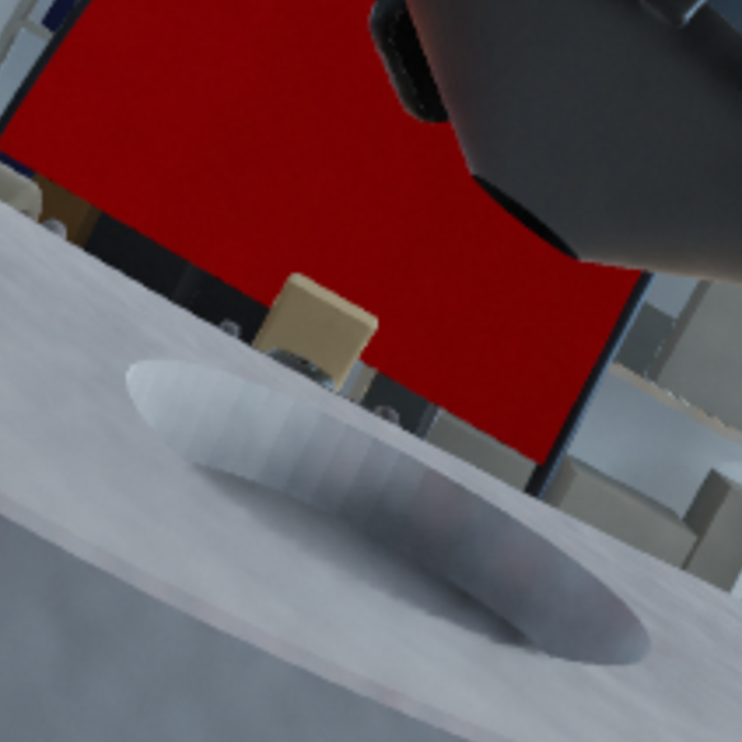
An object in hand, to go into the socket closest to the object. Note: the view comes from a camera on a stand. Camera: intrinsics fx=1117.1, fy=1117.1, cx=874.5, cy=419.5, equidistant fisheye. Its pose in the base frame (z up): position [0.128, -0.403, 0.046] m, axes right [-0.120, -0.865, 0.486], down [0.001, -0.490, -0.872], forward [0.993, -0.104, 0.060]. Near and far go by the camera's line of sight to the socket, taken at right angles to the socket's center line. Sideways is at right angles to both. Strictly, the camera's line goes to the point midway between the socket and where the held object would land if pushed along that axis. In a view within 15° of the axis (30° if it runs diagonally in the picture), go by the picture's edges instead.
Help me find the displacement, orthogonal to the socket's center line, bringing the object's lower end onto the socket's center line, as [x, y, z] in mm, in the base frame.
[-0.7, -1.9, 0.0]

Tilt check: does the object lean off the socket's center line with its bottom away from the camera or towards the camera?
towards

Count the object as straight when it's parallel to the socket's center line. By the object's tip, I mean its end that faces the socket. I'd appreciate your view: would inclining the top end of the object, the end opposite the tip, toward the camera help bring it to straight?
Yes

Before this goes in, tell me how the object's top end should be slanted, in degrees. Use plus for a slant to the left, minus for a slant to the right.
+8°

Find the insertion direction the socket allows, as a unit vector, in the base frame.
[0.00, 0.00, -1.00]

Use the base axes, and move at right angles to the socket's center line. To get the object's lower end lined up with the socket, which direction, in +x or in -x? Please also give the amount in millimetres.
-x, 0.7 mm
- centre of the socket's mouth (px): (393, 503)
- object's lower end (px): (525, 218)
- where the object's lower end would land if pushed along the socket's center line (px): (376, 491)
